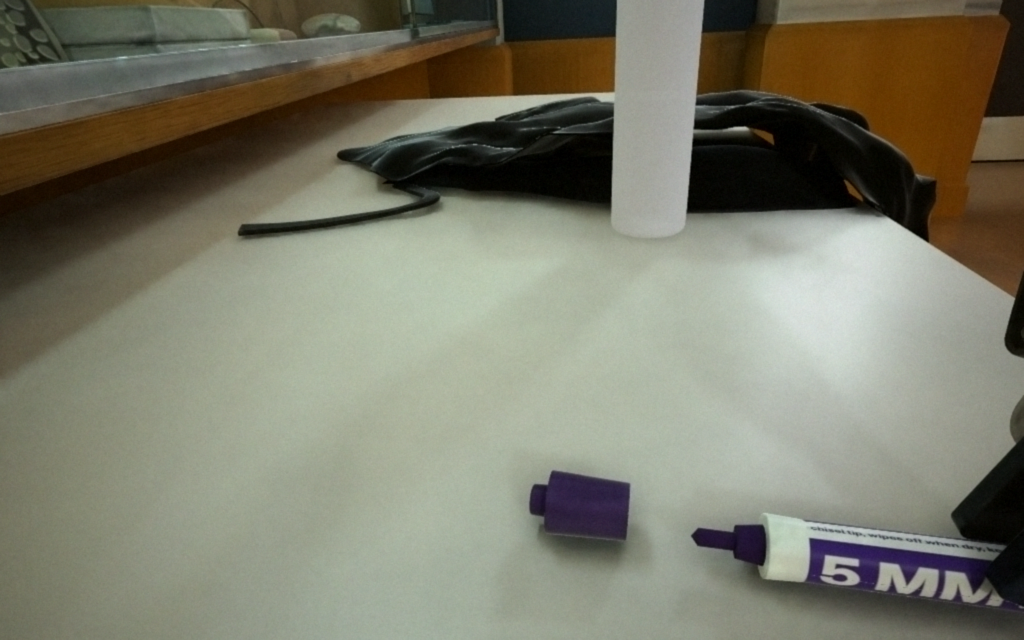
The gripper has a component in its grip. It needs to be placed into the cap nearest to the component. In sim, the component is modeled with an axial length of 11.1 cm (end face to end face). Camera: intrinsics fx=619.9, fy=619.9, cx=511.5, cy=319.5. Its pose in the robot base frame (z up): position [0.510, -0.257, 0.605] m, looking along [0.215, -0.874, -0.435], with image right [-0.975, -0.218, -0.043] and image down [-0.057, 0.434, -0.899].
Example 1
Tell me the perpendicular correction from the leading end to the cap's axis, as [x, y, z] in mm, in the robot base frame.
[0.0, -6.6, -0.3]
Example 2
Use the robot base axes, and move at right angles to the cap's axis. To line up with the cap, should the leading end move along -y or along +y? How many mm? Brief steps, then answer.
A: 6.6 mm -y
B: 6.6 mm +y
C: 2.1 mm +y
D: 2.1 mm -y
Move toward the bottom of the picture ≈ -4.3 mm, along [0.01, 0.69, -0.73]
Move to the far side ≈ 5.0 mm, along [0.01, -0.73, -0.69]
y: -4.3 × 0.69 + 5.0 × -0.73 = -6.6 mm
Answer: A
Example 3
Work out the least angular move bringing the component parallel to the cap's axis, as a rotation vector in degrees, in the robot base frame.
[0, 0, -1]
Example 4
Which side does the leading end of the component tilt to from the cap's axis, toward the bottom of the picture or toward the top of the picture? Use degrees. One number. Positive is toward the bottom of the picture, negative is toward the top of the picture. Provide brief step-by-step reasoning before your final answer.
Leading end at (690, 535)
50 mm back along its center line: (886, 561)
If it were straight, that would be at (887, 562)
The difference has a component of 1.6 px toward the top of the picture
At about 4.02 px/mm, that's 1.6 / 4.02 = 0.4 mm
Its back end leans asin(0.4 / 50) = 0° that way
Answer: 0
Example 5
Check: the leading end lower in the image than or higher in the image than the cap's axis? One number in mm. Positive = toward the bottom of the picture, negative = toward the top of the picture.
4.3
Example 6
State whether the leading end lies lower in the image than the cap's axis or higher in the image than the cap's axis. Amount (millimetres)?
Lower, 4.3 mm
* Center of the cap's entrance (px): (628, 511)
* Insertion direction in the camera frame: [-0.98, -0.07, 0.21]
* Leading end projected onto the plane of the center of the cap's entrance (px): (627, 527)
